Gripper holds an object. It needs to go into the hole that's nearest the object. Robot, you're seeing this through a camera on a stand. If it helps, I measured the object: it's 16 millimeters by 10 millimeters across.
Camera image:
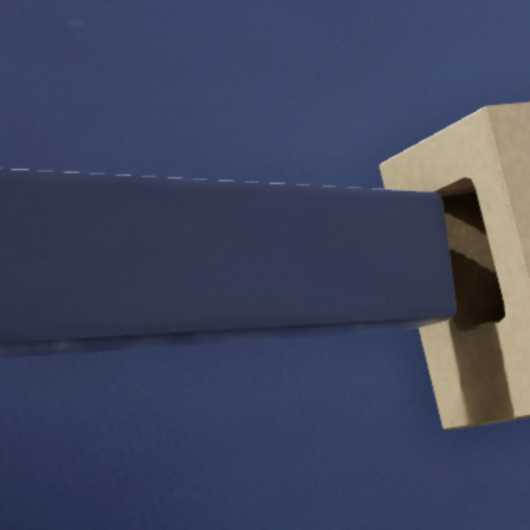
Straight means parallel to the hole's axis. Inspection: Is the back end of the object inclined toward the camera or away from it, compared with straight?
The back end is inclined 11° toward the camera.

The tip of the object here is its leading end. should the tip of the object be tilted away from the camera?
no

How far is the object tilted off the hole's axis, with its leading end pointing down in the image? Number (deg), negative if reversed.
8

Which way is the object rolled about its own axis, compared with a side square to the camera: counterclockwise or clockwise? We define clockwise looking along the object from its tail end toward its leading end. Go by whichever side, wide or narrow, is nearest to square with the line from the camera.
Counterclockwise

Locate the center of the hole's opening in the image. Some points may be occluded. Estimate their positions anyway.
[464, 256]

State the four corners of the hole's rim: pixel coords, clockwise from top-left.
[422, 196], [471, 173], [508, 319], [456, 334]

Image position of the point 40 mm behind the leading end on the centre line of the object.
[96, 263]

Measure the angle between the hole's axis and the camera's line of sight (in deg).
58°

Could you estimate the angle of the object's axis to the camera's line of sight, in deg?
50°

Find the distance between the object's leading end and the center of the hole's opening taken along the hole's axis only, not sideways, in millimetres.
5 mm

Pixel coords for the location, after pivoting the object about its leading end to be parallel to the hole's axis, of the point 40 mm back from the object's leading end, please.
[74, 329]

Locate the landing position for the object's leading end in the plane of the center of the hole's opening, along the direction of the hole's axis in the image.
[462, 253]

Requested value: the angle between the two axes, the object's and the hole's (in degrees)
13°
